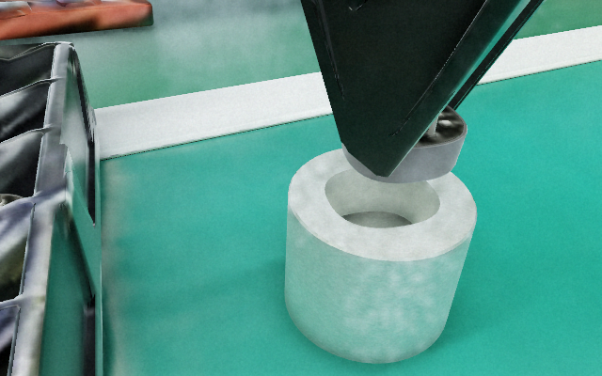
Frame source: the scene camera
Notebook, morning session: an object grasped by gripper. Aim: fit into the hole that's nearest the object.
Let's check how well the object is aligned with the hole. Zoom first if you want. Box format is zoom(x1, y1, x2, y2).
zoom(260, 80, 500, 320)
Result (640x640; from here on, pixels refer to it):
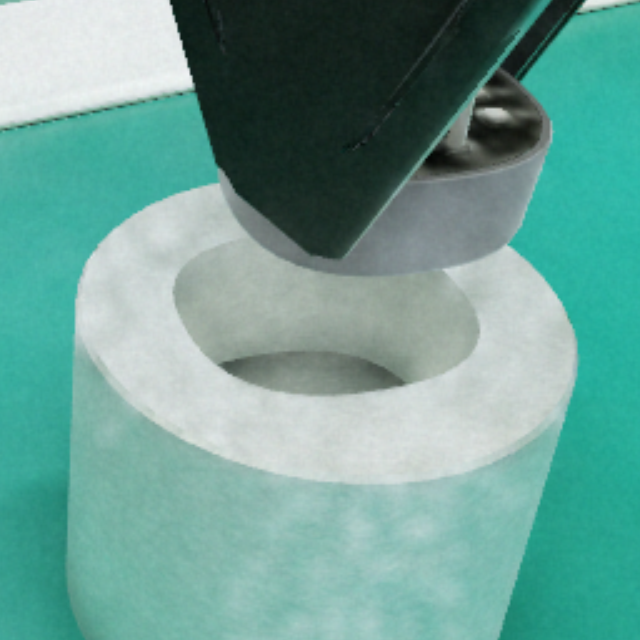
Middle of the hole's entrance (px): (324, 305)
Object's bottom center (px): (366, 203)
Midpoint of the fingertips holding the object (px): (292, 88)
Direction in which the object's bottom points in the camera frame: [-0.05, 0.80, 0.59]
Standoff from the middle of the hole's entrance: 11.6 mm
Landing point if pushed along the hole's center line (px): (348, 307)
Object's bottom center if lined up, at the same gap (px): (341, 201)
